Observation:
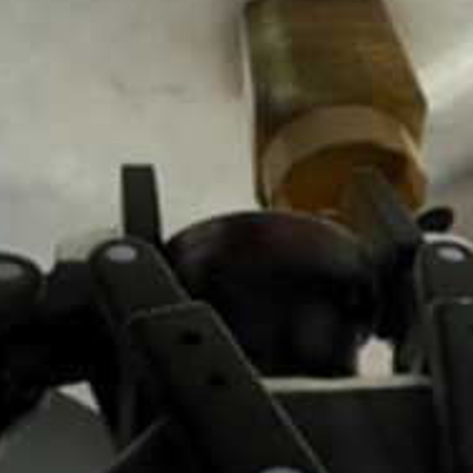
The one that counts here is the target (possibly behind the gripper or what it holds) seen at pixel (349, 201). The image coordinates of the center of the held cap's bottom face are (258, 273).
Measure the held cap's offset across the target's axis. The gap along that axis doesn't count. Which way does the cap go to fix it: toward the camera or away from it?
Away from the camera, 12 mm.
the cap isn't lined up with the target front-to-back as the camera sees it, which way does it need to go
back, away from the camera
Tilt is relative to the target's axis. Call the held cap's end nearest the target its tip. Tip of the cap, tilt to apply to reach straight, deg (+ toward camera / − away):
-3.2°
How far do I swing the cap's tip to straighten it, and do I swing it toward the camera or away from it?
3.2°, away from the camera
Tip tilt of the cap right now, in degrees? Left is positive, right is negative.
-3.7°
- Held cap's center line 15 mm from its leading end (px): (261, 335)
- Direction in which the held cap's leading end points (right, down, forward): [0.07, -0.69, 0.72]
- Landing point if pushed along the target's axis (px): (247, 185)
